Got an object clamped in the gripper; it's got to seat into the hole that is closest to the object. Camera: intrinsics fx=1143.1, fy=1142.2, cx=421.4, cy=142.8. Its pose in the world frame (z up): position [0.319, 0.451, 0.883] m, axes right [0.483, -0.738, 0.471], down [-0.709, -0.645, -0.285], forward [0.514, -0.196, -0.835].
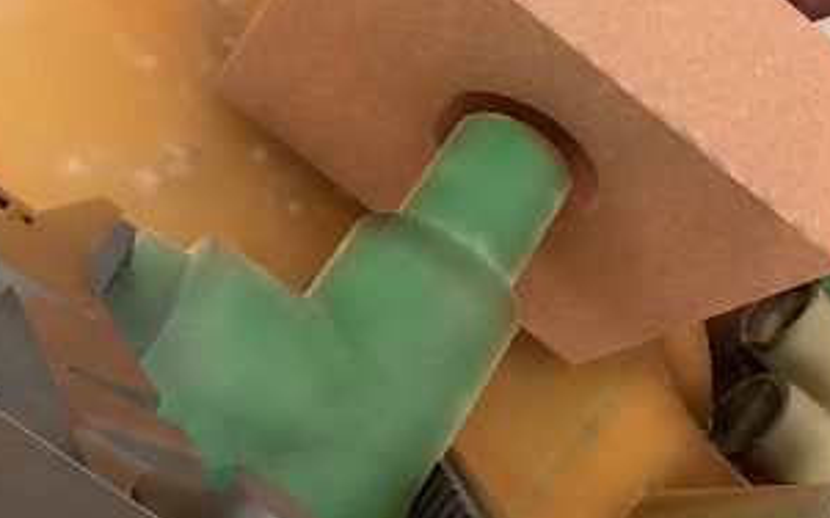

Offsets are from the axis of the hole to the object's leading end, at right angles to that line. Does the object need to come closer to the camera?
No.

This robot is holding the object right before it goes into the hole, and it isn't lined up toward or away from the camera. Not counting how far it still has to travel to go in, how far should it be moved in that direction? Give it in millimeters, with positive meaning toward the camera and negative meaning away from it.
-5.2 mm

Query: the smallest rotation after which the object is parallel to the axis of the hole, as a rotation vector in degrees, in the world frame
[0, 0, 1]

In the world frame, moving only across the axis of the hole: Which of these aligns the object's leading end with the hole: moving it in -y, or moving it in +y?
-y

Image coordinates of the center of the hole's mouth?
(514, 158)

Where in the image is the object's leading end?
(513, 157)

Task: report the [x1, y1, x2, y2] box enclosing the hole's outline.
[432, 91, 600, 221]

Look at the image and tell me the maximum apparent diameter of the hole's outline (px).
187

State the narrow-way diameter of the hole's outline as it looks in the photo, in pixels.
101

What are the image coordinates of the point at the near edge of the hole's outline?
(542, 112)

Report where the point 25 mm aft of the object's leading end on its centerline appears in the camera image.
(434, 281)

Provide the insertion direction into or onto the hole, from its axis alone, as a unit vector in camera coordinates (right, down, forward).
[0.48, -0.71, 0.51]

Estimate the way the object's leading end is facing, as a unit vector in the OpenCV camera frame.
[0.49, -0.70, 0.51]

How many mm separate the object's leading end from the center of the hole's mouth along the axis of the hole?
3.1 mm

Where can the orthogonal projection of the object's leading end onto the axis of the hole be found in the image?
(505, 173)

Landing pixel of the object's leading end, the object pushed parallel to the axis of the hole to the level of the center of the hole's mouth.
(522, 142)
